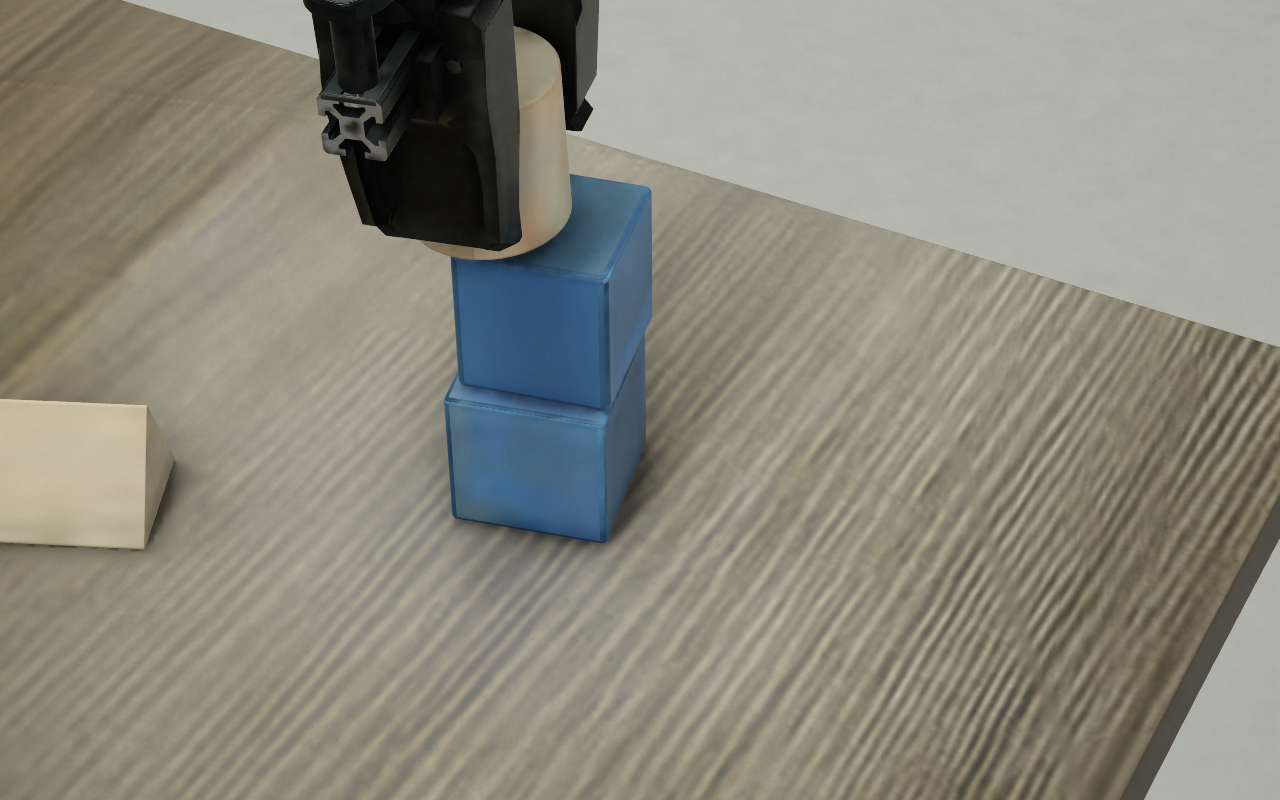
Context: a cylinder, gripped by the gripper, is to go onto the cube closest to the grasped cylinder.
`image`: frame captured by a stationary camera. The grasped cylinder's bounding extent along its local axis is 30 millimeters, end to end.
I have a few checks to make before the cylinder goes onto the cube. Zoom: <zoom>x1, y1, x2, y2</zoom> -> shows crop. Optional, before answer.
<zoom>220, 0, 840, 620</zoom>
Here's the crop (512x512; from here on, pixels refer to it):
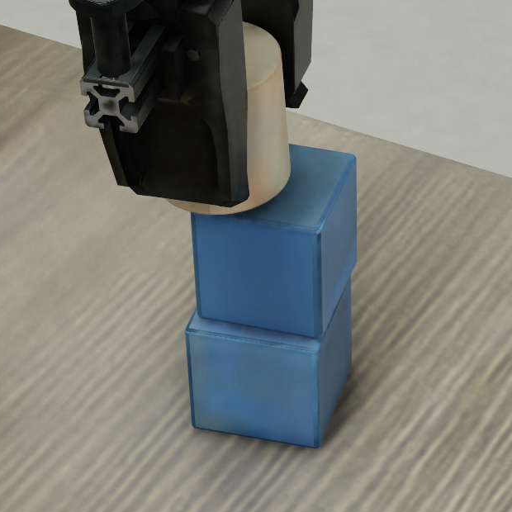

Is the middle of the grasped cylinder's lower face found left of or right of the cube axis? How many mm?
left, 10.9 mm

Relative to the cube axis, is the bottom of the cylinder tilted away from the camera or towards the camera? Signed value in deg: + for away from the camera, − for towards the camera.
0

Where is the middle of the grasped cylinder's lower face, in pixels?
[222, 174]

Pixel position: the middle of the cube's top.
[274, 180]

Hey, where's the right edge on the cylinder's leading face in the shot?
[290, 169]

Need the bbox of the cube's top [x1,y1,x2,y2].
[187, 131, 359, 232]

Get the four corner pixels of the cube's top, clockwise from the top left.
[232, 131], [359, 152], [318, 232], [187, 209]

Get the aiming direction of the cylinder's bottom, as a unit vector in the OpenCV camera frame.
[0.05, 0.76, 0.64]

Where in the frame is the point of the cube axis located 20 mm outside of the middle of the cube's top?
[271, 101]

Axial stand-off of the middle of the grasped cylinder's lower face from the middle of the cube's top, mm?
1.8 mm

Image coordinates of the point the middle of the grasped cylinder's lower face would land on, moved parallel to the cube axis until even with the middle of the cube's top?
[223, 181]
